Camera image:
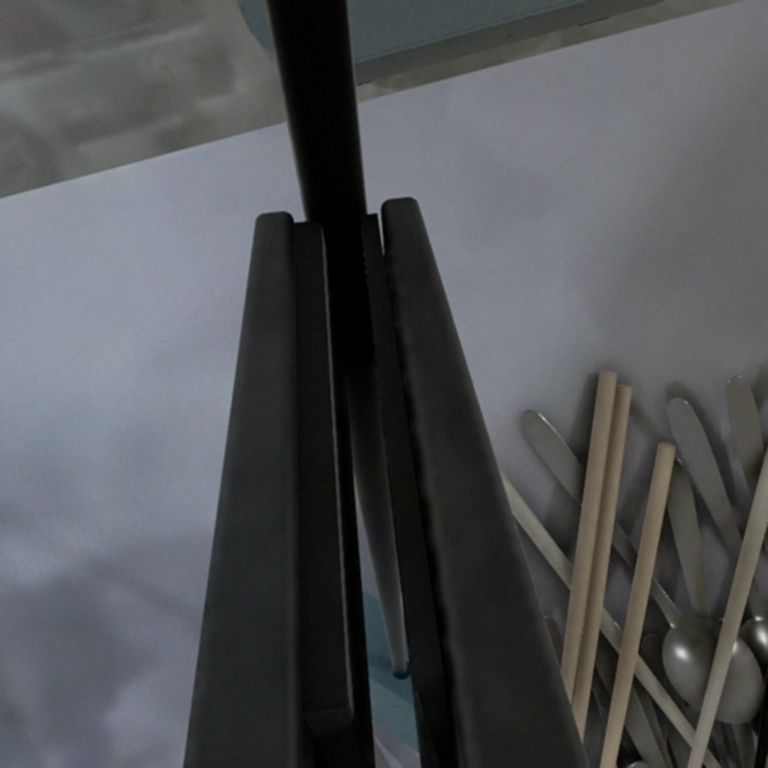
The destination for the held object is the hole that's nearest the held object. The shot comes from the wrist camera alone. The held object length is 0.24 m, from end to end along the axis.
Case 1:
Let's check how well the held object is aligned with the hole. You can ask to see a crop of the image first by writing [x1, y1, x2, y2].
[340, 600, 440, 700]
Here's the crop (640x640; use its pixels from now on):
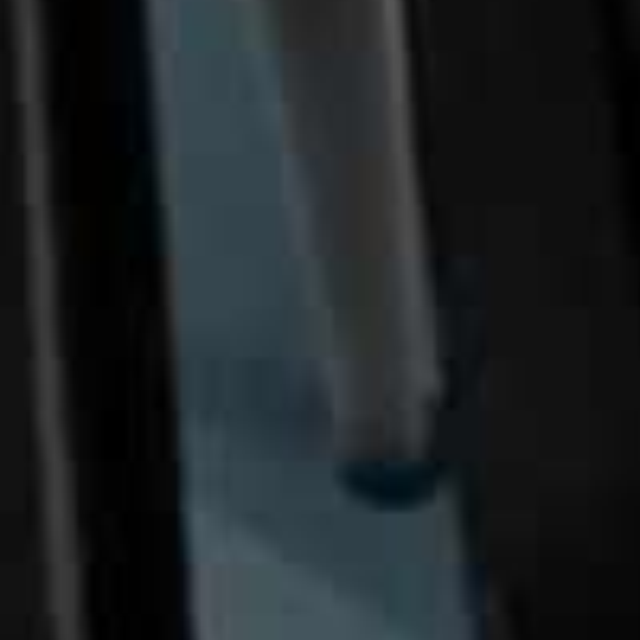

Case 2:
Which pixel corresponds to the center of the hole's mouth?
(394, 447)

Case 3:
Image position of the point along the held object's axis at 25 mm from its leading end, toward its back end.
(367, 315)

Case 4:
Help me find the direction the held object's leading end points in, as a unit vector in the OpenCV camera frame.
[0.05, 0.57, 0.82]

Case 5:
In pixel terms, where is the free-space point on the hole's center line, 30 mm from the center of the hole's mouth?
(359, 167)

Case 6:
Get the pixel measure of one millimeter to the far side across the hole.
17.3

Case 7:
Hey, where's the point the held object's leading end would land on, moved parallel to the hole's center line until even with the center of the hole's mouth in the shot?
(386, 449)

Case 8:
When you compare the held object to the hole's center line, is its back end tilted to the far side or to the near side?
near side

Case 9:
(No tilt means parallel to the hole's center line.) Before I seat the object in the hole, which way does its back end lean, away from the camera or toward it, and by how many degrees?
Toward the camera, by 13 degrees.

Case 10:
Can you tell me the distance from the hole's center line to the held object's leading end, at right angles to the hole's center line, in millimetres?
0.5 mm
